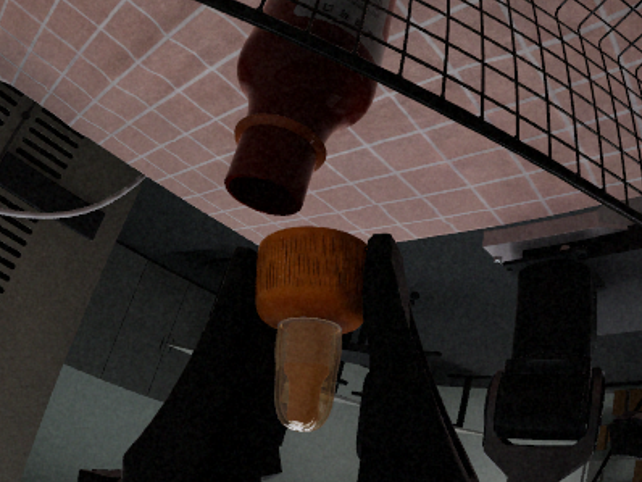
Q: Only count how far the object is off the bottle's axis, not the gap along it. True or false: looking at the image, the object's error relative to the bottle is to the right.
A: True
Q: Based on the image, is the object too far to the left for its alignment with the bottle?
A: No
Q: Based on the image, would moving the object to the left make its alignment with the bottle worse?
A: No
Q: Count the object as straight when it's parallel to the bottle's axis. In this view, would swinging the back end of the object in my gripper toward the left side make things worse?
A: No
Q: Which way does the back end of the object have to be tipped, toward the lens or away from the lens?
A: Away from the lens
